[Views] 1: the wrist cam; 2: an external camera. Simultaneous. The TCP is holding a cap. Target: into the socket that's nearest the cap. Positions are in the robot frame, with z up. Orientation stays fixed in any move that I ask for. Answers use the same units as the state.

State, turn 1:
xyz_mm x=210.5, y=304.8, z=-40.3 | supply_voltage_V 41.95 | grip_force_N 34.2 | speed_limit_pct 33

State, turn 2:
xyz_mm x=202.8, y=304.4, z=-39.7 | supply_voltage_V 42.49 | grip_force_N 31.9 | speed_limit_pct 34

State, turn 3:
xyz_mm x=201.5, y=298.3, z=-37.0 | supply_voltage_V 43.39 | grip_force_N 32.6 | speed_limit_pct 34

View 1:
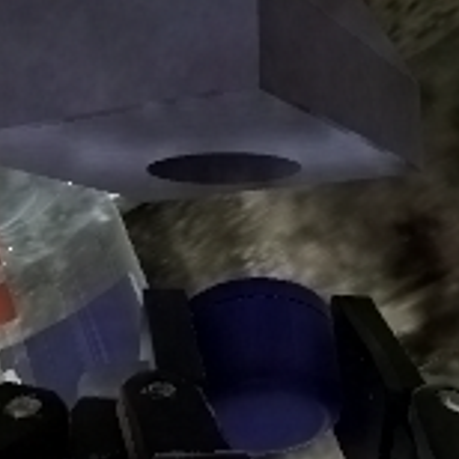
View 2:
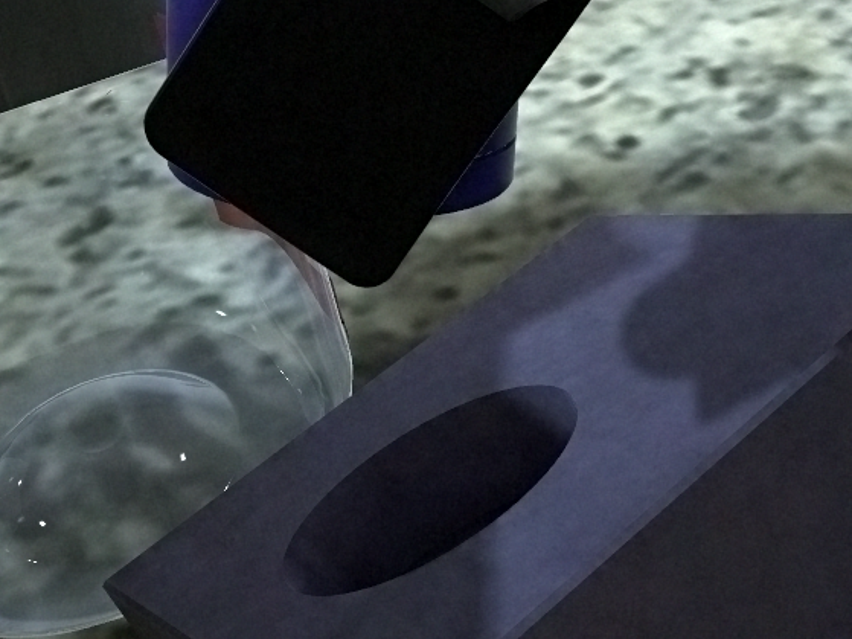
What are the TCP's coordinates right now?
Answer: x=201.5, y=298.3, z=-37.0
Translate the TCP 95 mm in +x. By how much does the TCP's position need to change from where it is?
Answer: x=95.0, y=0.0, z=0.0
